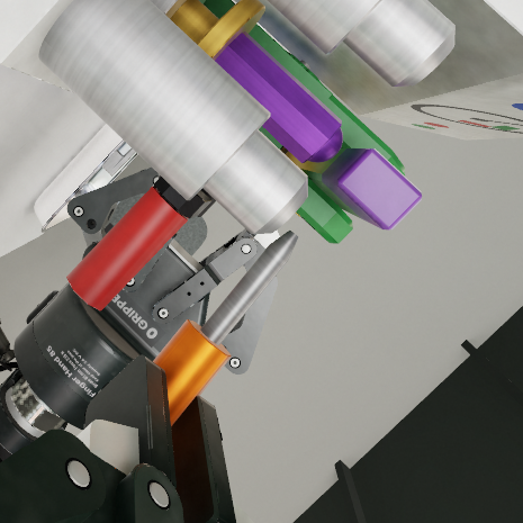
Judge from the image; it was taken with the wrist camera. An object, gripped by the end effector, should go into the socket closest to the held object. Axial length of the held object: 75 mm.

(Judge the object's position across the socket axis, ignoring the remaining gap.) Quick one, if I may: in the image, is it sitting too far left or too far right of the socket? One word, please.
right
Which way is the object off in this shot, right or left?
It's off to the right.
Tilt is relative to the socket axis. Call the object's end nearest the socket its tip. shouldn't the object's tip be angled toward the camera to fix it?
yes
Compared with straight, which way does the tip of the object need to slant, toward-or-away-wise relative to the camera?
Toward the camera
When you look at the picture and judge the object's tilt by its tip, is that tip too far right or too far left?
The tip is too far left.
